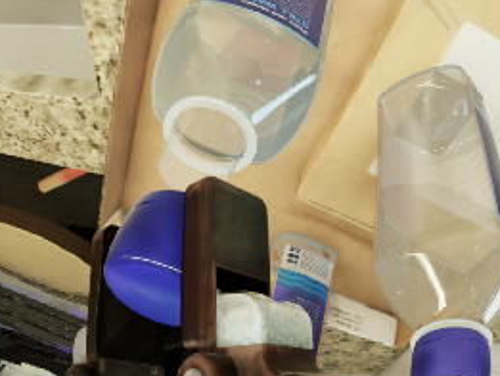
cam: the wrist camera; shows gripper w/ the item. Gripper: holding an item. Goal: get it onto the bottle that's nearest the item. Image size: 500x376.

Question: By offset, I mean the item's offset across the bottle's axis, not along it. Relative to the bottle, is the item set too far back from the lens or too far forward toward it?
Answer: Too far forward toward the lens, 7.0 mm.
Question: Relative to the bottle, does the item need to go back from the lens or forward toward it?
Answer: Back from the lens, 7.0 mm.
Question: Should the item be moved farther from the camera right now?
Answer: Yes
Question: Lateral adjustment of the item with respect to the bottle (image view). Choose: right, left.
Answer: Left
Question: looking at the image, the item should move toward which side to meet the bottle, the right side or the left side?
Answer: the left side
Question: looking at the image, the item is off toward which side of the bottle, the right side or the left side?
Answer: the right side
